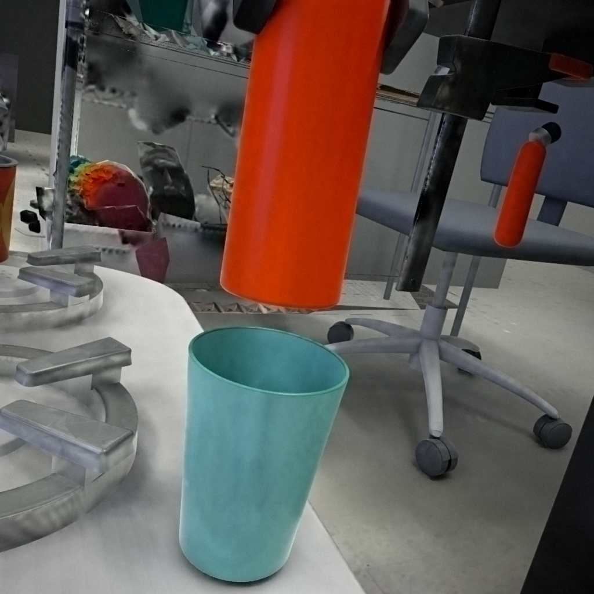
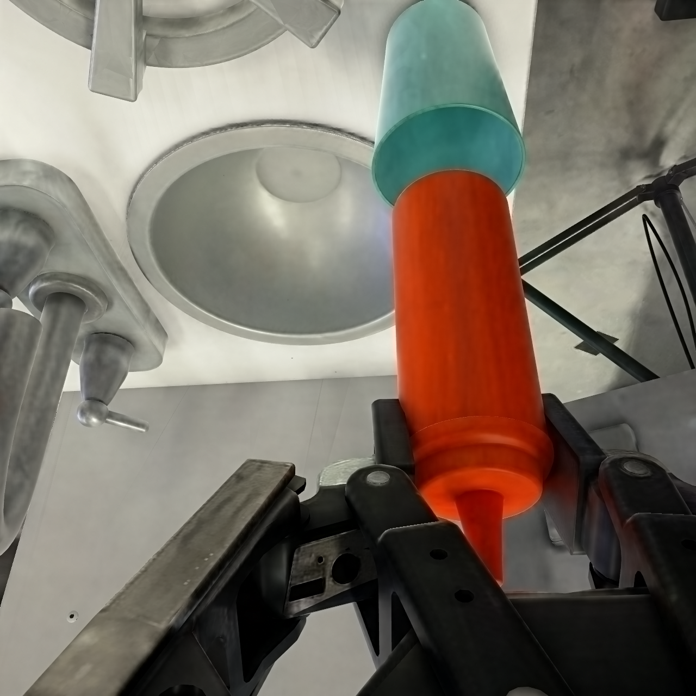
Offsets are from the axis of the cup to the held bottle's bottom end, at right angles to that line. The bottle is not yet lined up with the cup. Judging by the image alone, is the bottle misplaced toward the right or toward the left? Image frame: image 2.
Toward the left
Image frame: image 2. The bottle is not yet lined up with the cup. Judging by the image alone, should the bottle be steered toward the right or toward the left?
Toward the right
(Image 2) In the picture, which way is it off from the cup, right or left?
left
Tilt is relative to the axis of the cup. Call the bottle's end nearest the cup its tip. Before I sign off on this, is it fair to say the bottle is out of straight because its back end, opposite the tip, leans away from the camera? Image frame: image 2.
No
